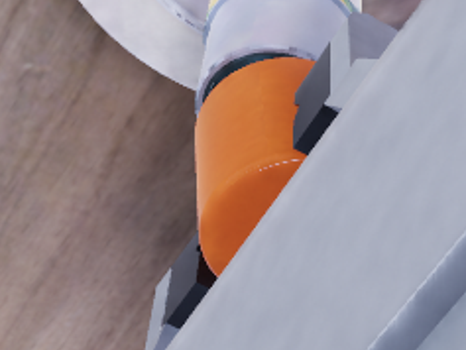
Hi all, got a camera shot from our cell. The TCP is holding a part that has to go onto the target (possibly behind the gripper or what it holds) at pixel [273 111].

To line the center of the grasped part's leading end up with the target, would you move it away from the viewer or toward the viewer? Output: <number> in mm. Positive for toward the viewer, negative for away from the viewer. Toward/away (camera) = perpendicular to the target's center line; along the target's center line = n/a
-0.7
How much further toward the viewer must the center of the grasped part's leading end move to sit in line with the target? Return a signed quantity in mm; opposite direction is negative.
-0.7
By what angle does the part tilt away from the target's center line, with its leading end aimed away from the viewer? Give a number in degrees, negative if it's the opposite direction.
4
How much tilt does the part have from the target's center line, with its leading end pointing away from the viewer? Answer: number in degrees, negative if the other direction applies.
4
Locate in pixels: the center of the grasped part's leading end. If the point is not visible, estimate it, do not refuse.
x=283, y=131
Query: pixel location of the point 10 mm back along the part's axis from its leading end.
x=289, y=171
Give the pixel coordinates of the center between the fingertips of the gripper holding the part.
x=300, y=167
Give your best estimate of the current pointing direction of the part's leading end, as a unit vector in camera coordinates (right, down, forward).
[-0.13, -0.53, 0.84]
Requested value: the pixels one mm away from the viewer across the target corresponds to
5.1
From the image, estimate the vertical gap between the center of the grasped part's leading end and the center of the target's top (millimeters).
5.8
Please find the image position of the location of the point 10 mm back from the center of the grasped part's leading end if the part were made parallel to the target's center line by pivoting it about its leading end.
x=278, y=174
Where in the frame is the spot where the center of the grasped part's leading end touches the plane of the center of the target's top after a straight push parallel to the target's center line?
x=286, y=108
